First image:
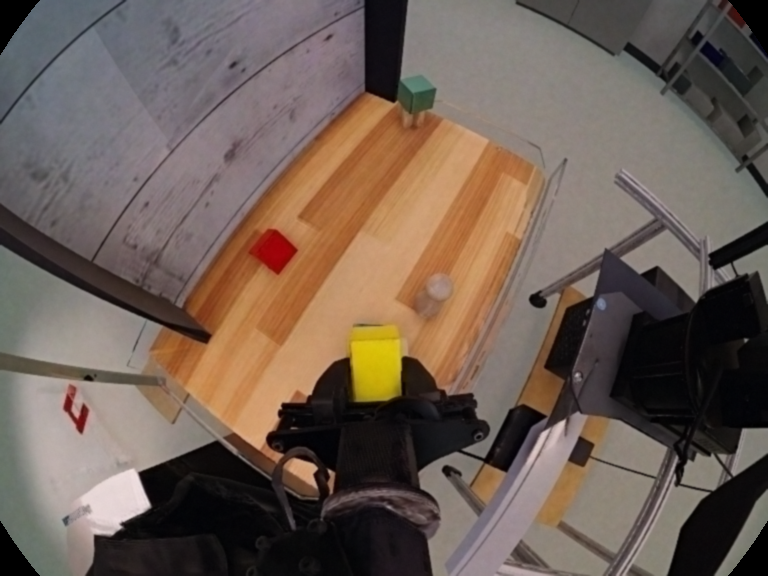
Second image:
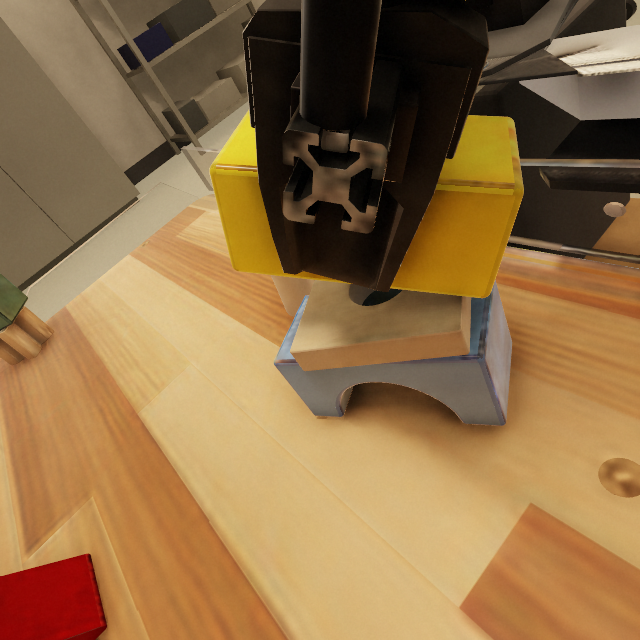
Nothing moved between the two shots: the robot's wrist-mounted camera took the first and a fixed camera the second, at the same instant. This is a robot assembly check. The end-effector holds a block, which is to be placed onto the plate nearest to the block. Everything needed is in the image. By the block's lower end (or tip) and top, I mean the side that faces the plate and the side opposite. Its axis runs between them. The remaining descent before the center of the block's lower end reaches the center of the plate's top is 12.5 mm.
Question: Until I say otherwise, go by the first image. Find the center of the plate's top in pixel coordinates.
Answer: (378, 370)
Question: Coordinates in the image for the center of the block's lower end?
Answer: (377, 370)
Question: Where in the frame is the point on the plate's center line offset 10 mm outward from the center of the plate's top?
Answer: (378, 370)
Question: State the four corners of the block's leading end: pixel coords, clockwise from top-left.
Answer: (351, 326), (397, 324), (400, 409), (359, 411)
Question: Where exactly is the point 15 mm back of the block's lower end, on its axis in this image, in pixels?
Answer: (377, 380)
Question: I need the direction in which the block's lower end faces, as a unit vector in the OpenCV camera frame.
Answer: [-0.02, -0.13, 0.99]
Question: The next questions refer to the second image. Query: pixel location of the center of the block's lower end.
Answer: (362, 248)
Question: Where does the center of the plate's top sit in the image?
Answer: (379, 282)
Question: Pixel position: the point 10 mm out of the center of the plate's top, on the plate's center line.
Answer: (365, 254)
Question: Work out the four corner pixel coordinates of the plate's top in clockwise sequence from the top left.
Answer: (323, 250), (466, 215), (463, 330), (286, 353)
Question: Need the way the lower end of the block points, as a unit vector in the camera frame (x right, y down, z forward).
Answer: [0.05, 0.65, 0.76]
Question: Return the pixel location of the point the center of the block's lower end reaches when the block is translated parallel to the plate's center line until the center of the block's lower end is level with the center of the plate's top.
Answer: (380, 283)
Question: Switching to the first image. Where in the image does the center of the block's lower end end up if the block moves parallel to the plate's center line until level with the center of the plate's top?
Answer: (377, 371)
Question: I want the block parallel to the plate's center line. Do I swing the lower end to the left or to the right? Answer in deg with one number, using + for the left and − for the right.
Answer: +1
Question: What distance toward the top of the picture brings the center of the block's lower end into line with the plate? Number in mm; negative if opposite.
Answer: 0
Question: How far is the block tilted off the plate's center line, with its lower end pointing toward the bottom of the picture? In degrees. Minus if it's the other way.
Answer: -24
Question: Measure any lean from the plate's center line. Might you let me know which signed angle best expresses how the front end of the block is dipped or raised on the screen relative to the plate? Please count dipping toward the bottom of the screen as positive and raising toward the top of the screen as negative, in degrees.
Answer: -24°
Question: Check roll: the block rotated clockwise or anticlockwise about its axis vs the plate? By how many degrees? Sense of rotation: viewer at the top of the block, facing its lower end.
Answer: 1° anticlockwise
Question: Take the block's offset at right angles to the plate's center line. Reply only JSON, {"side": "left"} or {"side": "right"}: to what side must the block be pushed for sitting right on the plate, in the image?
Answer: {"side": "right"}
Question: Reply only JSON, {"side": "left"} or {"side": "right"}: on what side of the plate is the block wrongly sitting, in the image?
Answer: {"side": "left"}
